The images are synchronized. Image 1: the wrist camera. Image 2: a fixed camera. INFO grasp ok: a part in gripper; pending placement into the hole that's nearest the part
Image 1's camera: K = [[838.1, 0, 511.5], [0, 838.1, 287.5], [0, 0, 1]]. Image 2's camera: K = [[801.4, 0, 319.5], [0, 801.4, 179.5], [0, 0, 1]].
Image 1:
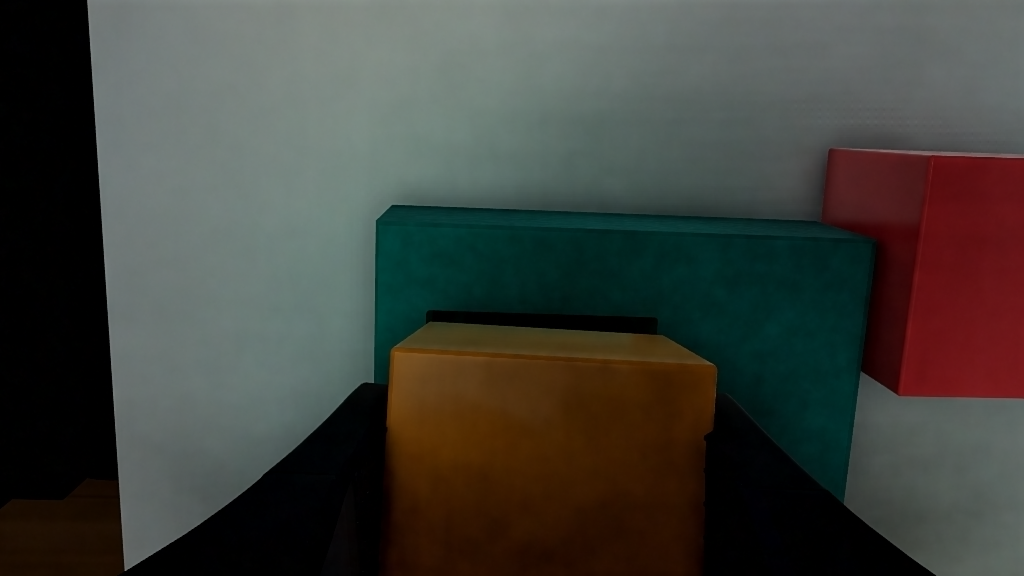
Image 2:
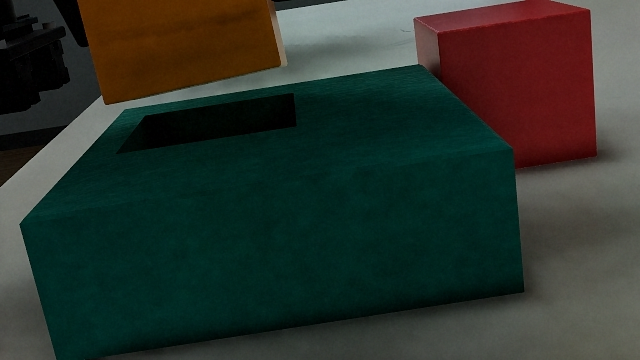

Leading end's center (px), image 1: [540, 445]
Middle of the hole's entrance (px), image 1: [537, 424]
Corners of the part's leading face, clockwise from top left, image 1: [428, 321], [666, 335], [651, 569], [415, 553]
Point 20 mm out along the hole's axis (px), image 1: [546, 469]
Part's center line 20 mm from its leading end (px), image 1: [541, 476]
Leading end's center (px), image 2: [205, 84]
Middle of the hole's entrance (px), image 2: [213, 120]
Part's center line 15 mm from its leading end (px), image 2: [190, 22]
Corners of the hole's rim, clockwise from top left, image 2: [145, 115], [294, 92], [296, 126], [115, 154]
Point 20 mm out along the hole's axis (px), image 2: [198, 39]
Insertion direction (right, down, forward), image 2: [0.15, 0.95, 0.29]
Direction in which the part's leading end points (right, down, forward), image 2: [0.22, 0.97, 0.14]
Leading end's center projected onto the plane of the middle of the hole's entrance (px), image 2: [212, 120]
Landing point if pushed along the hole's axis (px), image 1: [536, 425]
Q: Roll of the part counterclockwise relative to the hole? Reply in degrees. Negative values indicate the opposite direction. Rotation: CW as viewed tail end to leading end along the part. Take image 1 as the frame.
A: -0.9
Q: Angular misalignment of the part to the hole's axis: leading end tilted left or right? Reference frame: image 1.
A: Right
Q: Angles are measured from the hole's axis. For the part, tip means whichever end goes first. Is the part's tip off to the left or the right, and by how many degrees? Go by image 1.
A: The right, 1.8°
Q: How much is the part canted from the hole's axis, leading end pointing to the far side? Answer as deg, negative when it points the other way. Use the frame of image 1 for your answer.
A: +9.7
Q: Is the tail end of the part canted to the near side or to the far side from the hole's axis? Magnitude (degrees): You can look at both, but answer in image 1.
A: Near side, 9.7°
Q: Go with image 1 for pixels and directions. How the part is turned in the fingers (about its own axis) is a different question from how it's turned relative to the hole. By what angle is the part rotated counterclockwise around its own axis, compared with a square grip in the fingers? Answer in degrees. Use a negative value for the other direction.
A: -0.8
